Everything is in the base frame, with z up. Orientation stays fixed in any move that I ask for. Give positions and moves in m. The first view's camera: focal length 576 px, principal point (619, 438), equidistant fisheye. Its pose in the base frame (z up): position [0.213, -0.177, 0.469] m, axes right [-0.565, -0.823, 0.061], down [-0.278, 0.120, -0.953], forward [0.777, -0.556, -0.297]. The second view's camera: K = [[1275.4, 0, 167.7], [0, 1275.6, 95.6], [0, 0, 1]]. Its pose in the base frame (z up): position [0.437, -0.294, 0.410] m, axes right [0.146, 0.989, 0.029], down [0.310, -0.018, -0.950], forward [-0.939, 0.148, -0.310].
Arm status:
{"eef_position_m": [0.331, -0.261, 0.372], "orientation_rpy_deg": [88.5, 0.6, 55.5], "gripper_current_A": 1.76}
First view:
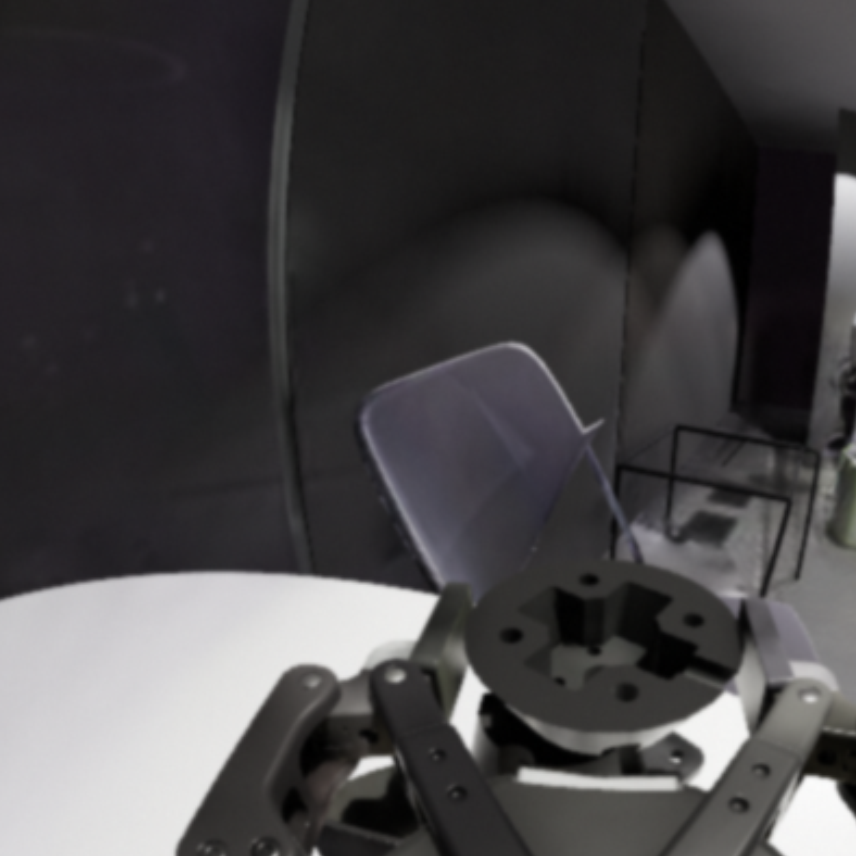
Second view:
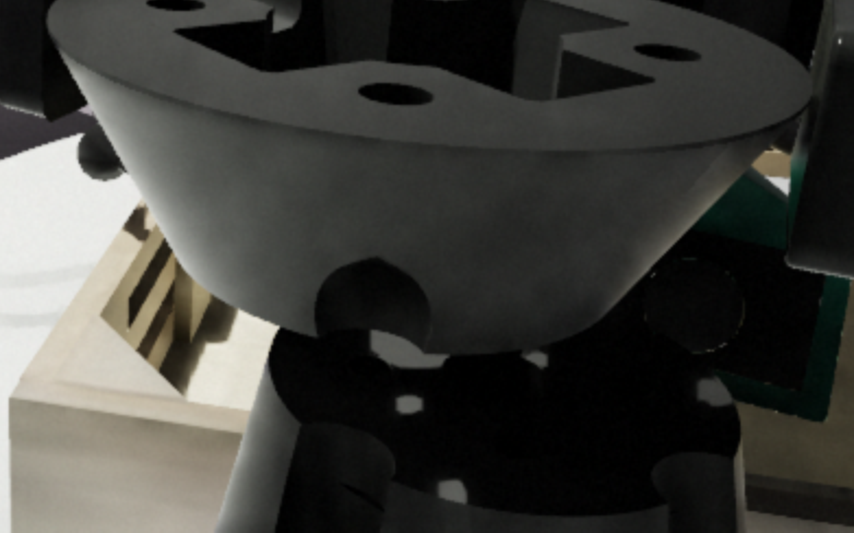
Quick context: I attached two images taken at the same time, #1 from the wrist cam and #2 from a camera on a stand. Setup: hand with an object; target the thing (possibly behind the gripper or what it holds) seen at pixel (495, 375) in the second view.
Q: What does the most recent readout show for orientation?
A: [88.5, 0.6, 55.5]
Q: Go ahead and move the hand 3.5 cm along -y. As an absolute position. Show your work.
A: Now at [0.331, -0.261, 0.372]
Move by [0.000, -0.035, 0.000]
x: 0.331 + 0.000 = 0.331
y: -0.261 - 0.035 = -0.296
z: 0.372 + 0.000 = 0.372
Final answer: [0.331, -0.296, 0.372]
